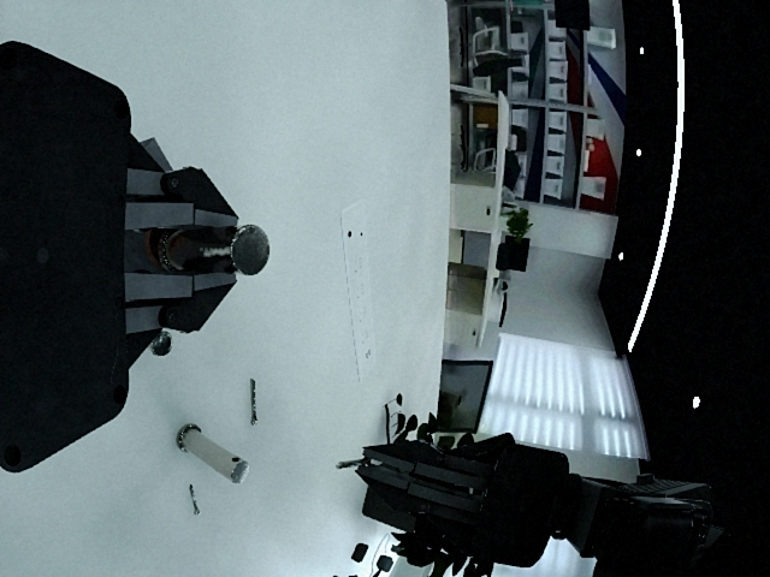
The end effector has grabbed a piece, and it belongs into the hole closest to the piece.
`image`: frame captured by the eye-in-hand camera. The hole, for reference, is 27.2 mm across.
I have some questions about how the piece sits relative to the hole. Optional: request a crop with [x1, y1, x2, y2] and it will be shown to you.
[110, 170, 290, 350]
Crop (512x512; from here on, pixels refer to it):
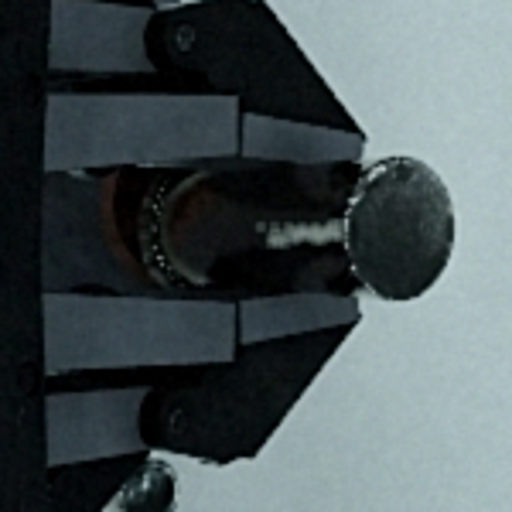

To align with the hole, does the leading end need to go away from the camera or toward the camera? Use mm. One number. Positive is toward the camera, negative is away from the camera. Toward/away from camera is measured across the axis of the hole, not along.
3.5

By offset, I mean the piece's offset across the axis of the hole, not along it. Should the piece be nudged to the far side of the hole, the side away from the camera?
No

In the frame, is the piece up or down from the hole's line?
It's down from the line in the frame.

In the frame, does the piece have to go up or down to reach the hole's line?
It has to go up in the frame.

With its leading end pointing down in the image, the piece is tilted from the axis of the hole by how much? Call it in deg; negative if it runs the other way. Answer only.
4

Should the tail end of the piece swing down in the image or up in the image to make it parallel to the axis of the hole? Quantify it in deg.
Down, 4 deg

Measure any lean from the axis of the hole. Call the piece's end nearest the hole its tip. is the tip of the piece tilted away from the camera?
yes

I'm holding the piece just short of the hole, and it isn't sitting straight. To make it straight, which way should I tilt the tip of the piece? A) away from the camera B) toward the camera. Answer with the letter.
B

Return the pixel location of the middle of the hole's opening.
(175, 198)

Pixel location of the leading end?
(195, 227)

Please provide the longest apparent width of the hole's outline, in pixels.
148 px

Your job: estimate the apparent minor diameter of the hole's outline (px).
117 px

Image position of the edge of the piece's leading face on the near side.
(135, 219)

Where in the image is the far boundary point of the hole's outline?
(231, 207)

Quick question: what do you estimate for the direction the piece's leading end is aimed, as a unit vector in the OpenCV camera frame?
[-0.87, -0.09, 0.48]

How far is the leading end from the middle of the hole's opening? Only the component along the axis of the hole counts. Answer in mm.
3.6 mm

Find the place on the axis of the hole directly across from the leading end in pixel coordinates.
(184, 199)

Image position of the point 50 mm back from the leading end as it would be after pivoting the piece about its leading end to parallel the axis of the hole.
(370, 256)

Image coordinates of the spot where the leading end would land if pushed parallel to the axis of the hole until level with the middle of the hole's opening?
(185, 225)
